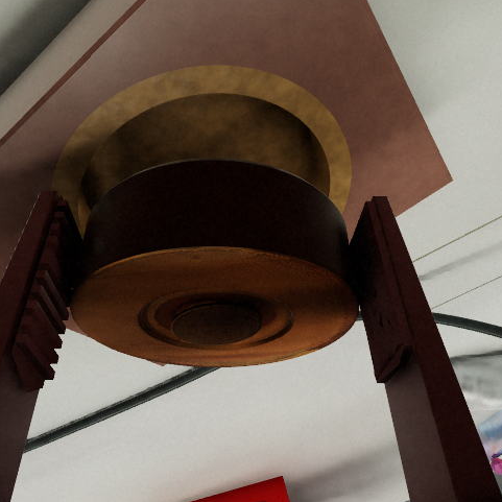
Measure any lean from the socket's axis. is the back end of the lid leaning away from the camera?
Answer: yes

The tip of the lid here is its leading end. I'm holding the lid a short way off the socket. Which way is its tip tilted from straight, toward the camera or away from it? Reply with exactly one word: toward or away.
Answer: toward

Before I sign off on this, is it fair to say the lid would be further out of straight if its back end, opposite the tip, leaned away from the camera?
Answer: Yes

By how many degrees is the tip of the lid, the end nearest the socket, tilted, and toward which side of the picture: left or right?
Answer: 13° to the right

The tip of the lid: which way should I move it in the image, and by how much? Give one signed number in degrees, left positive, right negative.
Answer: 13°

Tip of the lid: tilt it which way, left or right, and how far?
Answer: 13° to the left
